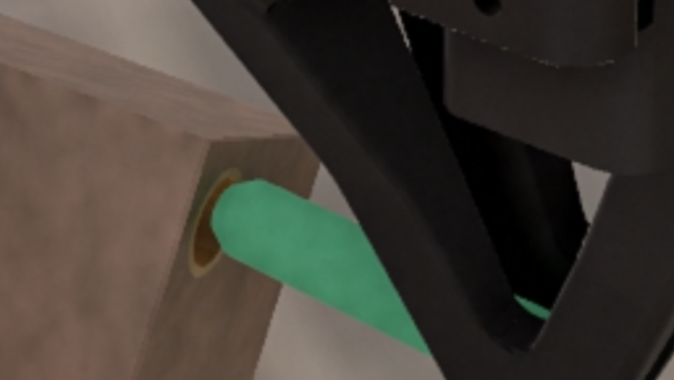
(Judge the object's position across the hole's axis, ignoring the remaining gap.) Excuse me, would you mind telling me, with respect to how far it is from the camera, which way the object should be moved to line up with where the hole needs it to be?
Farther from the camera

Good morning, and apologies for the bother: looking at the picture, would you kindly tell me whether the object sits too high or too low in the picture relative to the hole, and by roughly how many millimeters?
Too high, by 2 mm

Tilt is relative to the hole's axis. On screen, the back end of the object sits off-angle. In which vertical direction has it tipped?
Down

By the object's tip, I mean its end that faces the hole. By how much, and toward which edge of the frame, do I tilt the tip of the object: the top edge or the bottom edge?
5° toward the bottom edge

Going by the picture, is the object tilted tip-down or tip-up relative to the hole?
tip-up

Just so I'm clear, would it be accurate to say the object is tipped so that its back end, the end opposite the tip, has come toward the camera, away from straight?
Yes

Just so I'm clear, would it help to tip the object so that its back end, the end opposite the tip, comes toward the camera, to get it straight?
No

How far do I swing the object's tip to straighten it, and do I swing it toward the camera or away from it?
4°, toward the camera
